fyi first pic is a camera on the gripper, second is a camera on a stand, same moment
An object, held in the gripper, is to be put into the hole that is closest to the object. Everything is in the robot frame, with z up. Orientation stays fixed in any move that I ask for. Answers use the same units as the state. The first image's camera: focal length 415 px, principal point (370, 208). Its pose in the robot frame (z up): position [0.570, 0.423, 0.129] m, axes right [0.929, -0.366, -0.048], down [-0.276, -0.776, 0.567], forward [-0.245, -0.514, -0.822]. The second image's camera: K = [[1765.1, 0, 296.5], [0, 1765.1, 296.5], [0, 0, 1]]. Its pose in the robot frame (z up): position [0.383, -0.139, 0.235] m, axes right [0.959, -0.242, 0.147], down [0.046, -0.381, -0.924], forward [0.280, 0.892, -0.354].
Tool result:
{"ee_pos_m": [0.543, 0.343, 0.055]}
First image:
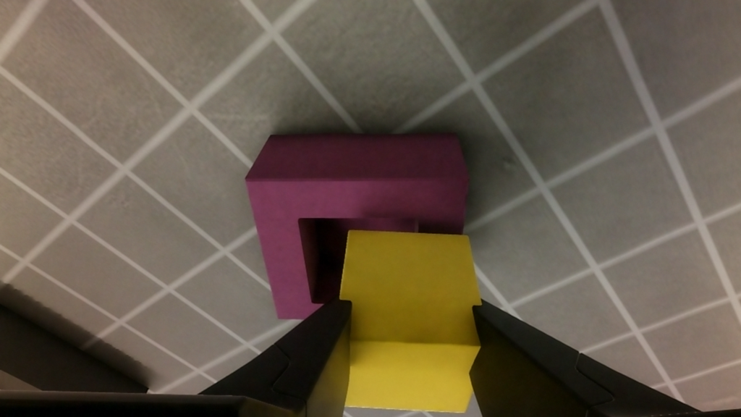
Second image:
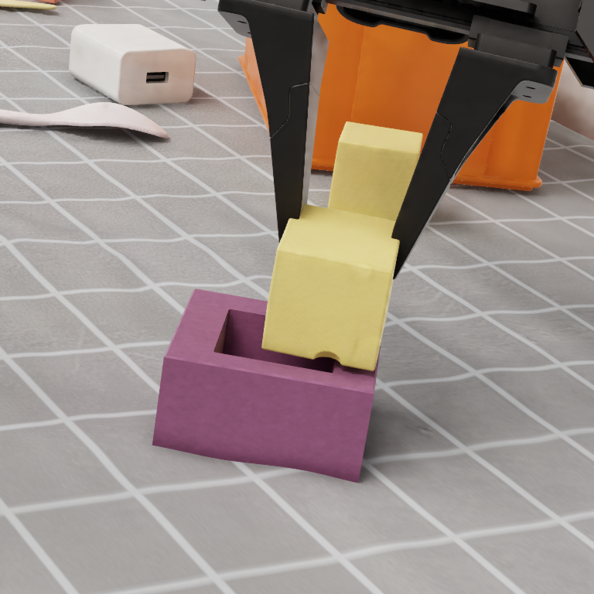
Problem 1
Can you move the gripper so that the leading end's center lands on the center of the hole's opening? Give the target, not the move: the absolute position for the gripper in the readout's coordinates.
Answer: [0.530, 0.347, 0.051]
